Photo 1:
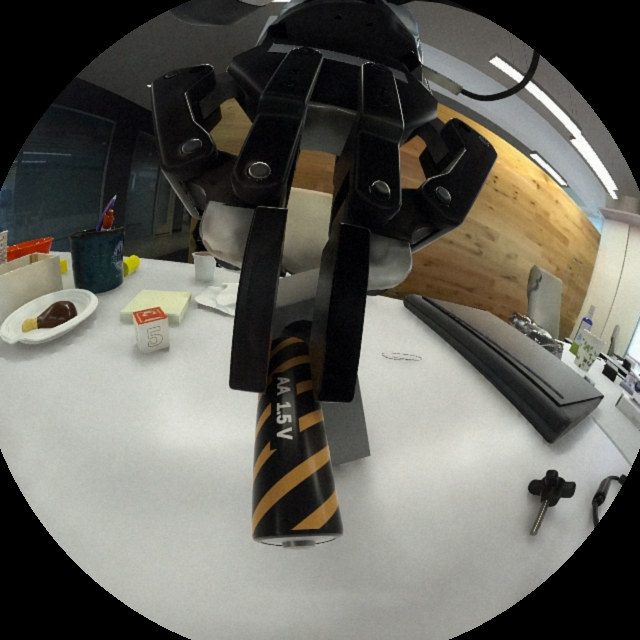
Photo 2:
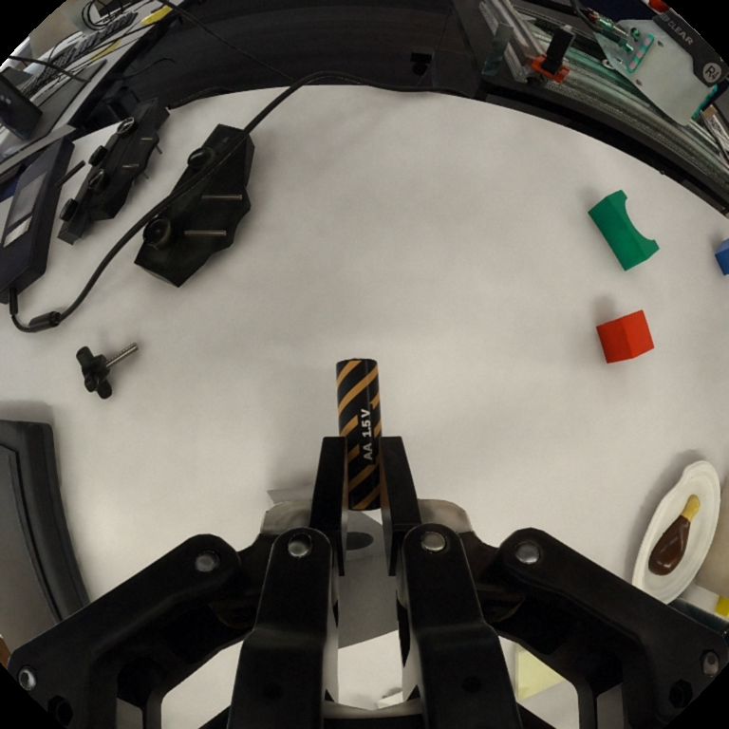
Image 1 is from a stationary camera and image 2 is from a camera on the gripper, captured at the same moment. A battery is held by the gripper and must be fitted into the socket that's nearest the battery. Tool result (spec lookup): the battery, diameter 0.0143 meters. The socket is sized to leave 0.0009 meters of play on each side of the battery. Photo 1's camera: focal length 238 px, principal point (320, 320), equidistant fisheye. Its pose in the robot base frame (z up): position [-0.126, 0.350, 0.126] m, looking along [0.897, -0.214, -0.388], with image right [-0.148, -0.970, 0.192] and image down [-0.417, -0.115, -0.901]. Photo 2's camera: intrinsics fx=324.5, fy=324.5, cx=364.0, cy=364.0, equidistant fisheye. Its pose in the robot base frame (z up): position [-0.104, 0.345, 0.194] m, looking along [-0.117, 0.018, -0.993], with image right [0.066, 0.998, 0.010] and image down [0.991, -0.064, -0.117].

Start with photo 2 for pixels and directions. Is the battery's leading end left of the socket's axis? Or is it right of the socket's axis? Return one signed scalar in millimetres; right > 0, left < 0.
5.7
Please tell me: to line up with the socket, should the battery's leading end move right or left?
Left
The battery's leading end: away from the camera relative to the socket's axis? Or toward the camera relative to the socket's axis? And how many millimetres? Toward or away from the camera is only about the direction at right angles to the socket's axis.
Toward, 2.5 mm
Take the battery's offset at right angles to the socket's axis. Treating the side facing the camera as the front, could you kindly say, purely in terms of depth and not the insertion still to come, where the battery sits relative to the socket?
In front of it
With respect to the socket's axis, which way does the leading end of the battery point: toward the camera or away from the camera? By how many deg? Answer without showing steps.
Toward, 4°
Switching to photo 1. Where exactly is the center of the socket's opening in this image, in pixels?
(302, 341)
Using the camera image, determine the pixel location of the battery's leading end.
(287, 355)
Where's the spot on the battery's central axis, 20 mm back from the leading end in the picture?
(289, 410)
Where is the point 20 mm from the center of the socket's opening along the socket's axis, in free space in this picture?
(308, 377)
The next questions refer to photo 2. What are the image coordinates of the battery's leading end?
(364, 506)
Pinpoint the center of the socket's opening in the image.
(350, 540)
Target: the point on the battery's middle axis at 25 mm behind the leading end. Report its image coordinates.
(360, 432)
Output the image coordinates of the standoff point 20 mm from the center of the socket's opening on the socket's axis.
(346, 487)
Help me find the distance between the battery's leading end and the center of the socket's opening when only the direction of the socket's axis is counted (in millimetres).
13.5 mm
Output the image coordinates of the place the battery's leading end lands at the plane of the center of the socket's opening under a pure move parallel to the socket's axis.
(367, 542)
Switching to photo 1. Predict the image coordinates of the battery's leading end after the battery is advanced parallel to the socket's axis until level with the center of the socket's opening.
(286, 333)
